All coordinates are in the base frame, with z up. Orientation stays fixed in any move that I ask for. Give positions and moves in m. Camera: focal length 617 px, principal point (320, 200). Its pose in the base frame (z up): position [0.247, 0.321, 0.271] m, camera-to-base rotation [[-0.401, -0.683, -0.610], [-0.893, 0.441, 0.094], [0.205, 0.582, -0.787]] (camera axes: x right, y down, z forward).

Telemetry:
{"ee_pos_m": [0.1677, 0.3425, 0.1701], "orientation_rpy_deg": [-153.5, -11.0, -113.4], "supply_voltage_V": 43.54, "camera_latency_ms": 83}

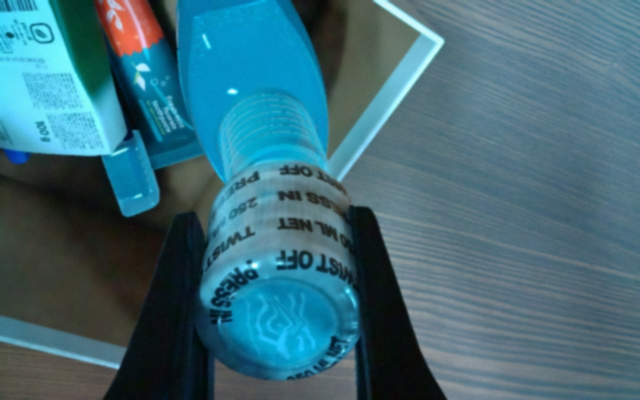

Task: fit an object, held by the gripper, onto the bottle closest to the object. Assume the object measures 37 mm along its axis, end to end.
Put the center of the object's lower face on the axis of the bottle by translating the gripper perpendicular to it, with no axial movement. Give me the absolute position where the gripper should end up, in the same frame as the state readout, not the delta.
[0.1718, 0.3402, 0.1701]
